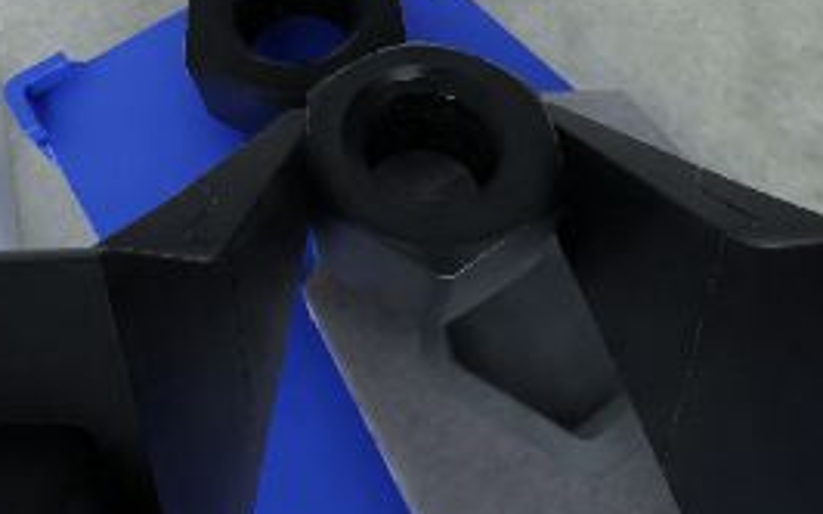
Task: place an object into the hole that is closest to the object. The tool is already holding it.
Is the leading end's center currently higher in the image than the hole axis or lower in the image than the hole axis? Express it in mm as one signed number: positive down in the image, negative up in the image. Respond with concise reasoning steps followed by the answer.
Leading end at (420, 208), hole at (556, 283)
Gap along the axis ≈ 3.6 mm
Pushed straight in, it lands at (418, 213)
Its miss has a component of 70.2 px up in the image
Scale that way ≈ 5.14 px/mm
Offset = 70.2 / 5.14 = 13.7 mm
Answer: -13.7
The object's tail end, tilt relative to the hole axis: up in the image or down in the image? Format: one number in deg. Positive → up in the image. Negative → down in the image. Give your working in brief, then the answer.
Leading end at (420, 208)
20 mm back along its center line: (427, 154)
If it were straight, that would be at (431, 170)
The difference has a component of 17.0 px up in the image
At about 5.42 px/mm, that's 17.0 / 5.42 = 3.1 mm
Its tail end leans asin(3.1 / 20) = 9° that way, so its leading end points down in the image
Answer: 9
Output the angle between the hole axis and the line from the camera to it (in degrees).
22
